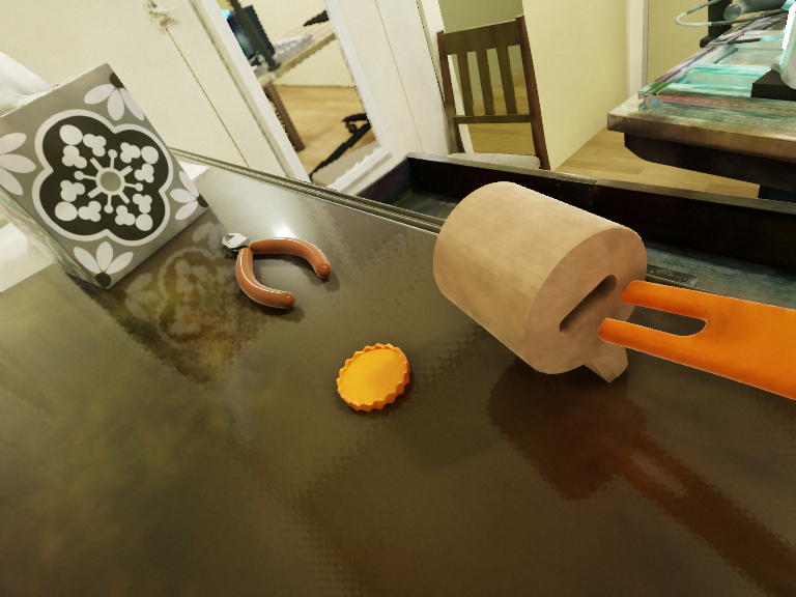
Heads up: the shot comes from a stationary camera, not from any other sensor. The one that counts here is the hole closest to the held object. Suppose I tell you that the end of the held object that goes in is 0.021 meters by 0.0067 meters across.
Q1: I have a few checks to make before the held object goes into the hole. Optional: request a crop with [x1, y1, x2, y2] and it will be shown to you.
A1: [470, 180, 750, 460]
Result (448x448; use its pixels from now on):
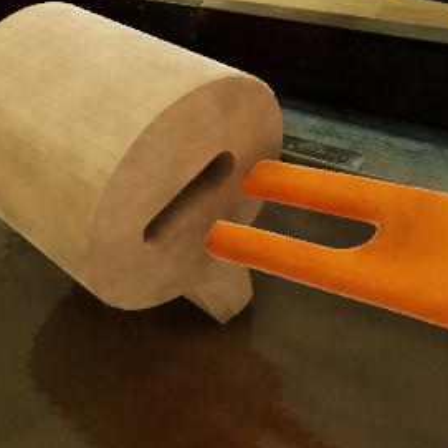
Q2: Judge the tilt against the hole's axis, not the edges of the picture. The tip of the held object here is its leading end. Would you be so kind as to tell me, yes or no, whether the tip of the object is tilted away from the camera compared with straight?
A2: Yes
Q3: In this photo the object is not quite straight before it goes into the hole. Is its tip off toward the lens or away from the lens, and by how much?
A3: Away from the lens, 7°
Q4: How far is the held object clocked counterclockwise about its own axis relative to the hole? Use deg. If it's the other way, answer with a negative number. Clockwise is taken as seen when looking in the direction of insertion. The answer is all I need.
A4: 0
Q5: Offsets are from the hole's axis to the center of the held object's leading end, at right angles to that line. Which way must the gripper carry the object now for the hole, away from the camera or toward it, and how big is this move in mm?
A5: Toward the camera, 7 mm.
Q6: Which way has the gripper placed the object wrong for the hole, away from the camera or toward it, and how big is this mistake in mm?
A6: Away from the camera, 7 mm.
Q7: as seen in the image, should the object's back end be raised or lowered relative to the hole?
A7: it should be lowered.
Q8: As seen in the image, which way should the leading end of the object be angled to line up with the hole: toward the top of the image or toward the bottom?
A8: top
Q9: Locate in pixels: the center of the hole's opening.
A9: [189, 200]
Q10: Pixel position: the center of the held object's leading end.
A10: [232, 206]
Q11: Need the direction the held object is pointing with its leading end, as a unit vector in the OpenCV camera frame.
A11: [-0.48, -0.19, 0.86]
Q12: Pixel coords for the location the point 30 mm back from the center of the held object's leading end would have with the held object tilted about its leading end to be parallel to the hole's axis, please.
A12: [398, 300]
